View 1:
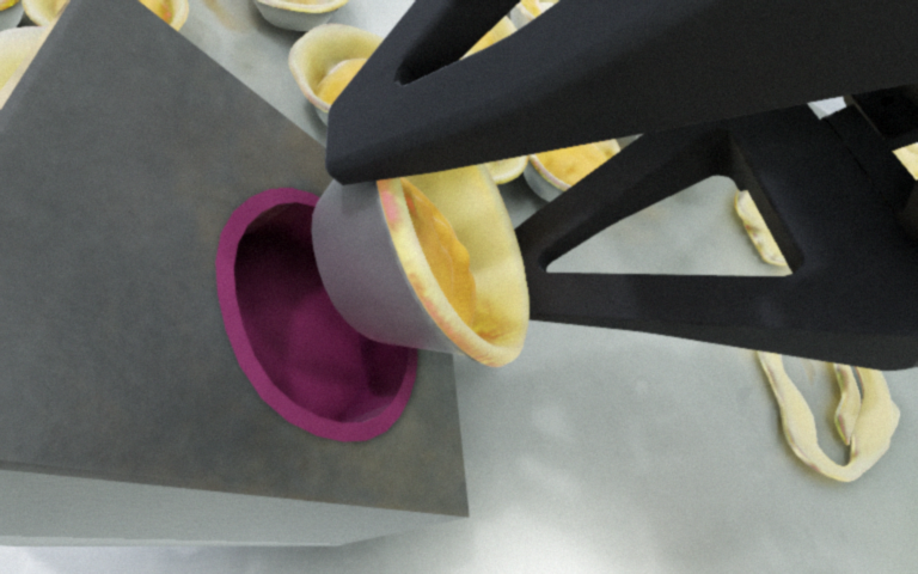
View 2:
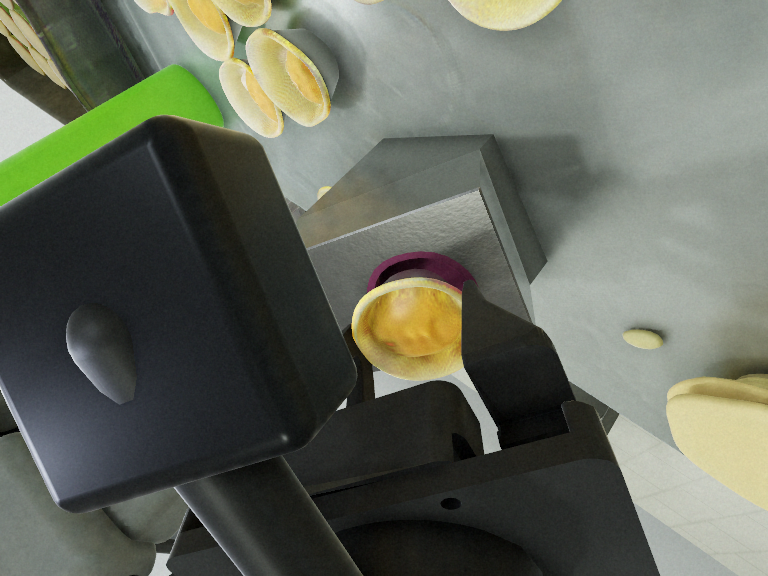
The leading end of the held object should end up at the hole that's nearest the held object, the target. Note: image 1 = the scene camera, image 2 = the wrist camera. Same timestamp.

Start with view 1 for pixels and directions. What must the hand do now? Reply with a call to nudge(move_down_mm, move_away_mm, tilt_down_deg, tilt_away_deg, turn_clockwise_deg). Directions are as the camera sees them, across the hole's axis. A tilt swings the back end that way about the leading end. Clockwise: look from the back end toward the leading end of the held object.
nudge(4.6, -4.7, -5, -4, 0)

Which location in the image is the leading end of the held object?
[361, 266]

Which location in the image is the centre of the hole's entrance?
[335, 307]

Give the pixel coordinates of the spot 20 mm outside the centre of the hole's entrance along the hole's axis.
[414, 266]

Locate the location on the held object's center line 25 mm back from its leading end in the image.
[474, 219]

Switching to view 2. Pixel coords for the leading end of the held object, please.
[415, 298]

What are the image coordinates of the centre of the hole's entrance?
[422, 300]

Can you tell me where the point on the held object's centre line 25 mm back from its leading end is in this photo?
[416, 336]

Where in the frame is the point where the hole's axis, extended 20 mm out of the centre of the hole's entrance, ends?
[418, 330]

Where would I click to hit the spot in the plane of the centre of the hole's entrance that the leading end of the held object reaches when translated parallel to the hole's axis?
[417, 289]

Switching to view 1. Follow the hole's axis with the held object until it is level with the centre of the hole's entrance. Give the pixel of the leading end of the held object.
[337, 279]

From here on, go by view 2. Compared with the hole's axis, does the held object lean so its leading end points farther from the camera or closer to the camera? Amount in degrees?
farther, 3°

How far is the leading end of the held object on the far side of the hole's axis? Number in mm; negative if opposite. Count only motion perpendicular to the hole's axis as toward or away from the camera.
-5.8
